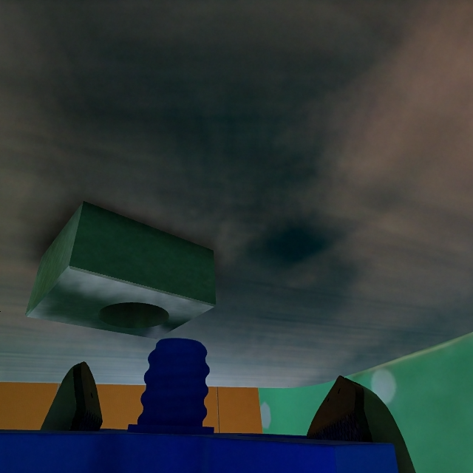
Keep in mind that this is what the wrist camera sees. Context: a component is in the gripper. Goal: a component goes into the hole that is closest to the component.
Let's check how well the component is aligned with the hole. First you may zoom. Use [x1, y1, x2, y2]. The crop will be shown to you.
[40, 223, 290, 473]
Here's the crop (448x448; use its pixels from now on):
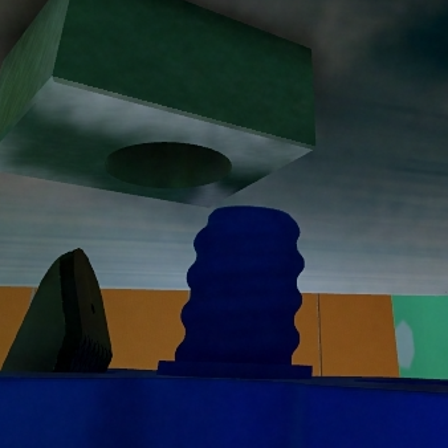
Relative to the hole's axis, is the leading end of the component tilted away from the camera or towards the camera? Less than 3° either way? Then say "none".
towards
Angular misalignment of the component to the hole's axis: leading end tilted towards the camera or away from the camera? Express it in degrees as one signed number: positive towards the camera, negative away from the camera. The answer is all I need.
6
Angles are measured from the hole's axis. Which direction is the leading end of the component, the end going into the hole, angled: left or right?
right
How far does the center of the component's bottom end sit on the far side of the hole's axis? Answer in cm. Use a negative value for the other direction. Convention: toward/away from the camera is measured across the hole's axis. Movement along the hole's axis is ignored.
1.1
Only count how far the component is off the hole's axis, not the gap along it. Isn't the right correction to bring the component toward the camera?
Yes
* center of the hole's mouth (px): [169, 167]
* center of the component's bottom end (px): [253, 214]
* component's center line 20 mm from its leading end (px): [242, 325]
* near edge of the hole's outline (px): [166, 141]
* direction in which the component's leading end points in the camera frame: [0.03, -0.87, 0.49]
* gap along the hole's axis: 0.5 cm
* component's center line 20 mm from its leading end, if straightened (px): [252, 323]
